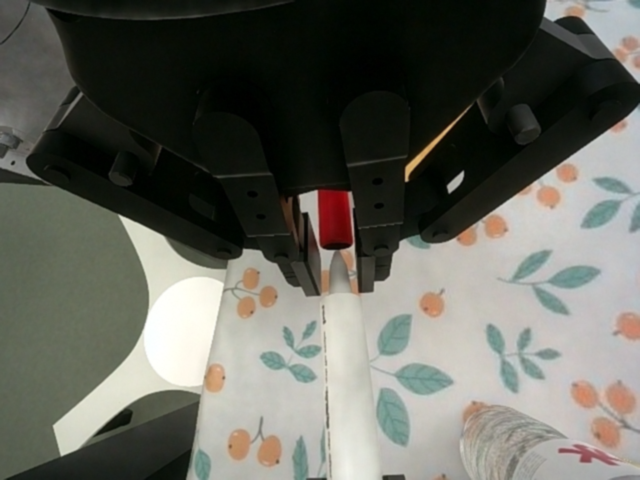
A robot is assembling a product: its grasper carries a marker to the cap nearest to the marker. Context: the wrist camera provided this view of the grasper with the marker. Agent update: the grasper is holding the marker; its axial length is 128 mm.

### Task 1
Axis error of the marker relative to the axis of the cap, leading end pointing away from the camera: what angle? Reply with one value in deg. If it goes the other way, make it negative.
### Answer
21
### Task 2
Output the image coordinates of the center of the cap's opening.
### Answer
[336, 246]
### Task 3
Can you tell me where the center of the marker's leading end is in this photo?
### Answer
[337, 252]
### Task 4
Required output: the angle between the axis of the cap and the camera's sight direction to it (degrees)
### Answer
75°
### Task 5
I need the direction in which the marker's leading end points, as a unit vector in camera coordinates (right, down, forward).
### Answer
[-0.03, -0.79, 0.61]
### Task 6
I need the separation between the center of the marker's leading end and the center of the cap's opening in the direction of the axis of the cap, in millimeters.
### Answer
3.0 mm
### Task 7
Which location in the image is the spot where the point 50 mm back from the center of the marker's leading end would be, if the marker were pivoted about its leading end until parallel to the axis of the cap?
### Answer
[345, 364]
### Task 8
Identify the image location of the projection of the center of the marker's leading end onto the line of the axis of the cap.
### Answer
[337, 252]
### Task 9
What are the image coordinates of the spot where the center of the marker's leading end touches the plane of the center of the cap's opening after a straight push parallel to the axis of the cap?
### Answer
[336, 246]
